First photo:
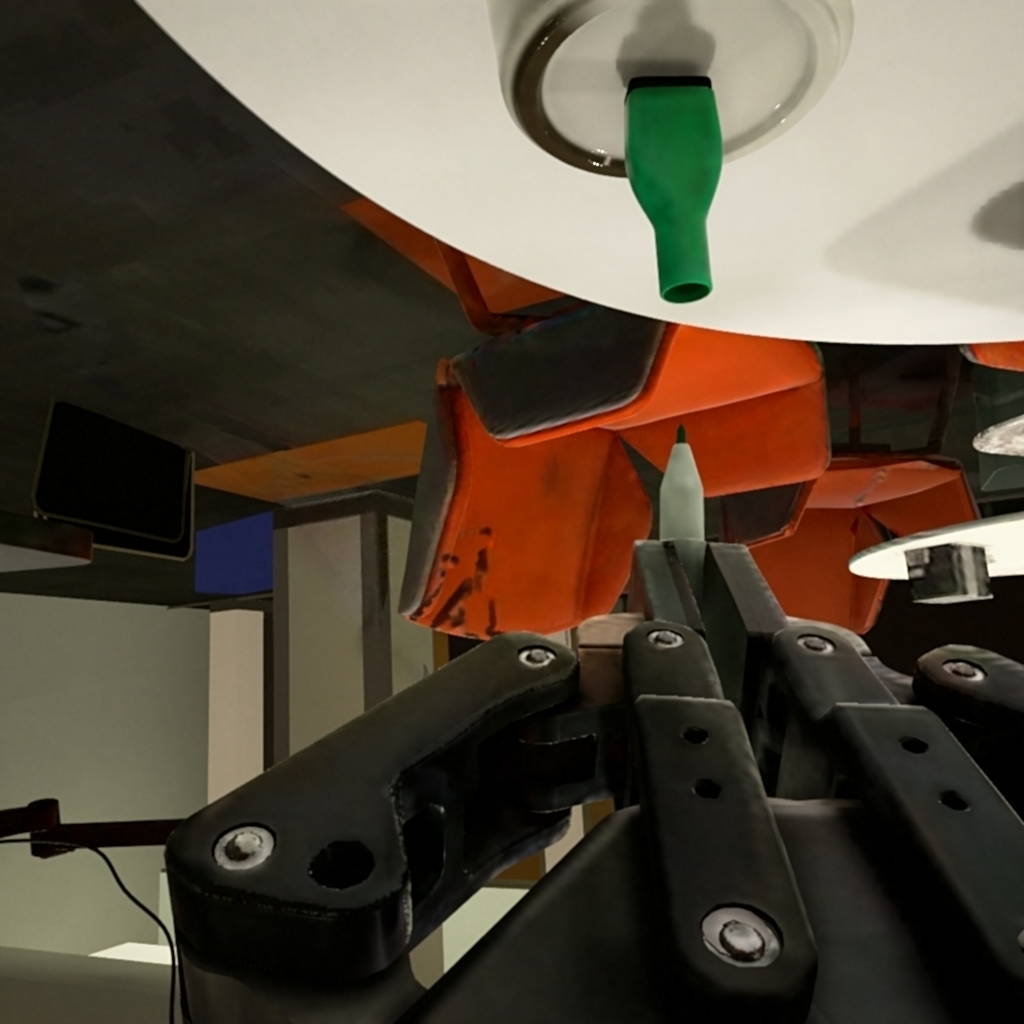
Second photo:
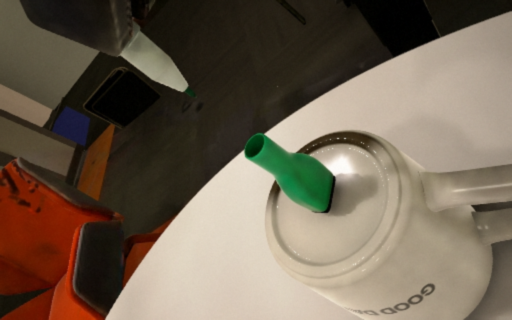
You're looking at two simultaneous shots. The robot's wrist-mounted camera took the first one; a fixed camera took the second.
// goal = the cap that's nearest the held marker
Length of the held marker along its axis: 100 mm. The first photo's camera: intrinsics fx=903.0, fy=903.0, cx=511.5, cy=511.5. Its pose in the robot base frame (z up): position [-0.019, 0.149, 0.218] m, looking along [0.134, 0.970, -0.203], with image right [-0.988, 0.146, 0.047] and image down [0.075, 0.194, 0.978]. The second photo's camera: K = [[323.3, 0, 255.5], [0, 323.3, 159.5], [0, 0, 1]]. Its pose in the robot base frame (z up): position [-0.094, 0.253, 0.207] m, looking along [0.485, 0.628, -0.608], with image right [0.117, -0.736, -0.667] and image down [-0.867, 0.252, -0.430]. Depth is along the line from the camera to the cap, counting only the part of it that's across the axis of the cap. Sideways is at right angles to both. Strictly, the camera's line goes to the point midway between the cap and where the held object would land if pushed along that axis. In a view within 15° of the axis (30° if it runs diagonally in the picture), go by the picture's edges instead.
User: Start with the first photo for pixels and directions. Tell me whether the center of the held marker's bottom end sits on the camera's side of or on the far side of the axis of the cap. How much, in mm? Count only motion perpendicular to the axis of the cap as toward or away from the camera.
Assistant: far side, 0.2 mm
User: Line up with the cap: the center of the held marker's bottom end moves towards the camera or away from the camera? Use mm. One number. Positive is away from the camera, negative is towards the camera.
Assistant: -0.2
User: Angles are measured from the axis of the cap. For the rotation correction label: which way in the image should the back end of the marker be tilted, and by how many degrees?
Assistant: Right, 4°
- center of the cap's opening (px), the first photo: (686,293)
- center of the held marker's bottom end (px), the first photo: (681,421)
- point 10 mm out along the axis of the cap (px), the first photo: (690,339)
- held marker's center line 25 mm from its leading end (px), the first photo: (681,544)
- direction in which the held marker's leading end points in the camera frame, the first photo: [0.03, -0.98, 0.21]
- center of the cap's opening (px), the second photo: (254,145)
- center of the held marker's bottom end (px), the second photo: (197,98)
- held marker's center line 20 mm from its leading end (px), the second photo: (143,54)
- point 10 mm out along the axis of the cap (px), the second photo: (234,132)
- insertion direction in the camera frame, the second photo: [0.67, 0.43, 0.61]
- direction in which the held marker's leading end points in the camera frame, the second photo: [0.64, 0.50, 0.58]
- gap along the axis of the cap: 27.0 mm
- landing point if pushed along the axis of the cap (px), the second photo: (254,138)
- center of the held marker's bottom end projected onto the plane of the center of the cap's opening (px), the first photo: (670,295)
